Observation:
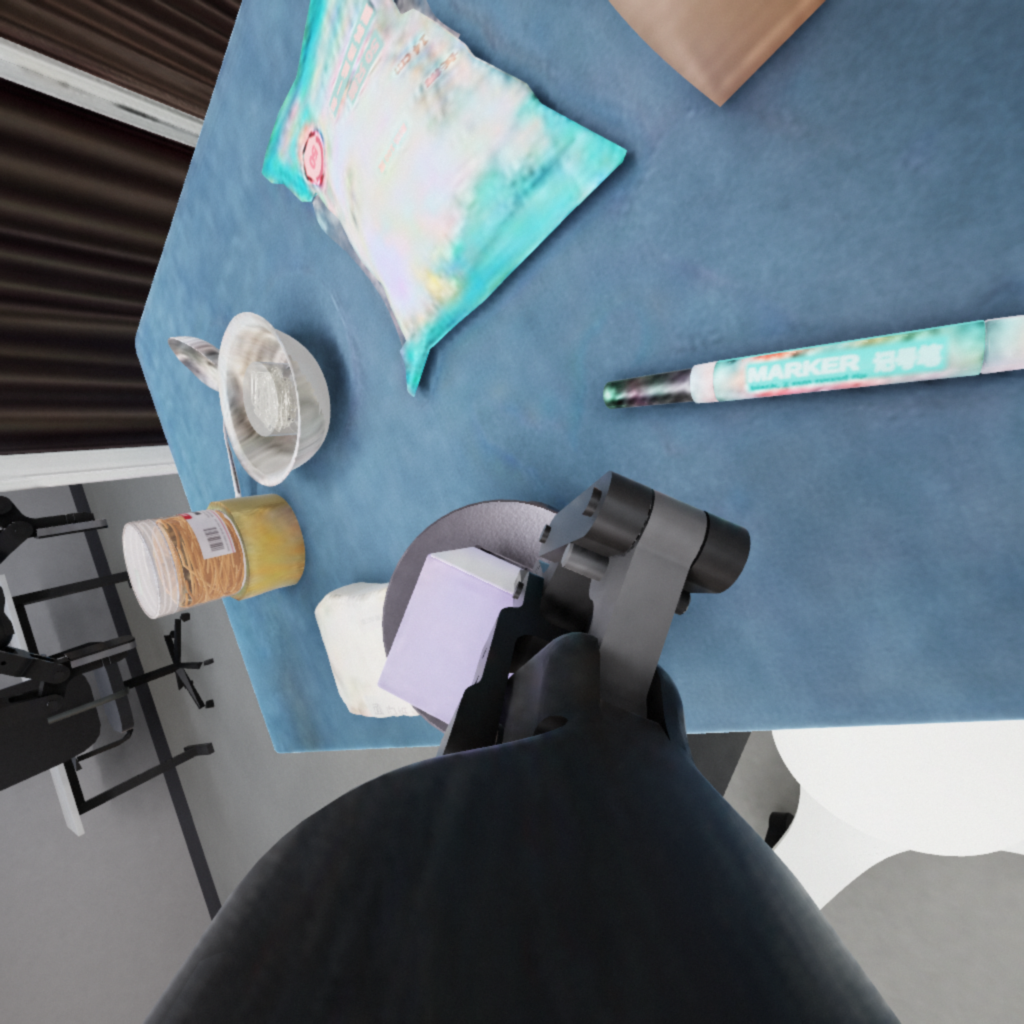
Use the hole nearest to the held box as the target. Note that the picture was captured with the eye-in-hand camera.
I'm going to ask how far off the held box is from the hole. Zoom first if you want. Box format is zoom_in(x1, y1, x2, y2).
zoom_in(300, 420, 610, 730)
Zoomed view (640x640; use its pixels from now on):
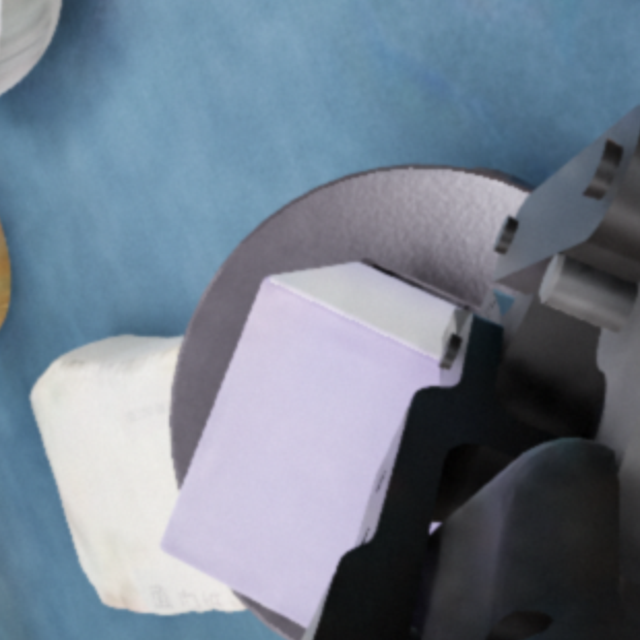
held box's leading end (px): [414, 417]
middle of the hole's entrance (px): [418, 411]
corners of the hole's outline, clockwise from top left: [363, 255], [572, 349], [477, 575], [263, 473]
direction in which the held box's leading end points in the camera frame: [0.23, 0.02, 0.97]
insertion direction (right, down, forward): [0.04, 0.16, 0.99]
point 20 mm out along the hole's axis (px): [412, 417]
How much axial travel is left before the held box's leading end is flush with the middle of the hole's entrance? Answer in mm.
Hard to tell from nearly end-on: probably 0 to 15 mm. A look from the side would settle it.
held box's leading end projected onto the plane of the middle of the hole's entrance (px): [416, 414]
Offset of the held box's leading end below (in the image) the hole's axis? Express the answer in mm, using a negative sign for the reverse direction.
0.6
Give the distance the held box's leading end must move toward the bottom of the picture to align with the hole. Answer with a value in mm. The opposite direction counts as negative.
-0.6
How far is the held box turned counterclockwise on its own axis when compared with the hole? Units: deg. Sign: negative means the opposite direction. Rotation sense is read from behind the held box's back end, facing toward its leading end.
0
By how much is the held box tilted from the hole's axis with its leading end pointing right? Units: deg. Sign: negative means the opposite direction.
11
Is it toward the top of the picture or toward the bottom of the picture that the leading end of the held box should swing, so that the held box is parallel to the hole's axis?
down
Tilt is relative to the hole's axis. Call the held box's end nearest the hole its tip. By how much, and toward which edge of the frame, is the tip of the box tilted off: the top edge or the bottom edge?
8° toward the top edge
